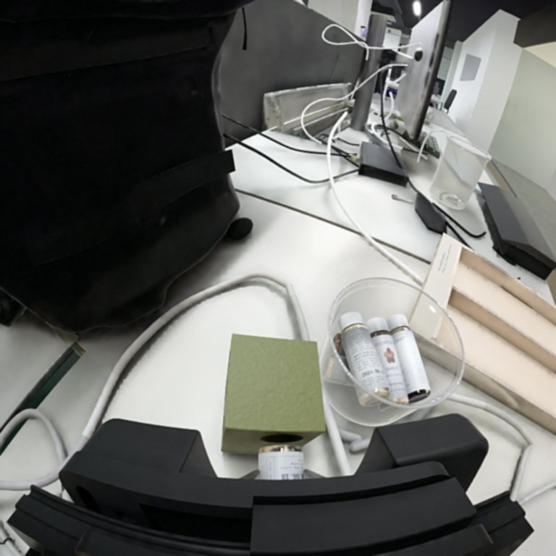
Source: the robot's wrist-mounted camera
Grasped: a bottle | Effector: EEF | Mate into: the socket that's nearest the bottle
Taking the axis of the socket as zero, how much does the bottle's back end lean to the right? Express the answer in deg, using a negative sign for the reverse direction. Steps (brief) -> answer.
Leading end at [280, 447]
10 mm back along its center line: [281, 464]
If it were straight, that would be at [280, 464]
The difference has a component of 0.3 px to the right
At about 1.88 px/mm, that's 0.3 / 1.88 = 0.2 mm
Its back end leans asin(0.2 / 10) = 1° that way, so its leading end points to the left
Answer: 1

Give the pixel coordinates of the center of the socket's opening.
[281, 438]

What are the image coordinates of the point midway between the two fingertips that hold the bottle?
[279, 475]

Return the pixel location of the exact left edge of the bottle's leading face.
[259, 447]

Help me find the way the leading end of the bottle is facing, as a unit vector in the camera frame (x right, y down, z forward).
[-0.03, -0.74, 0.67]

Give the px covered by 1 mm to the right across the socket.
1.8

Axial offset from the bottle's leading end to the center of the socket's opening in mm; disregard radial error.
5.8 mm

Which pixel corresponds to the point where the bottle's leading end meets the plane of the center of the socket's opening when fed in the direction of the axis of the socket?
[280, 437]

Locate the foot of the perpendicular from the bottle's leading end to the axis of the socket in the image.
[281, 448]
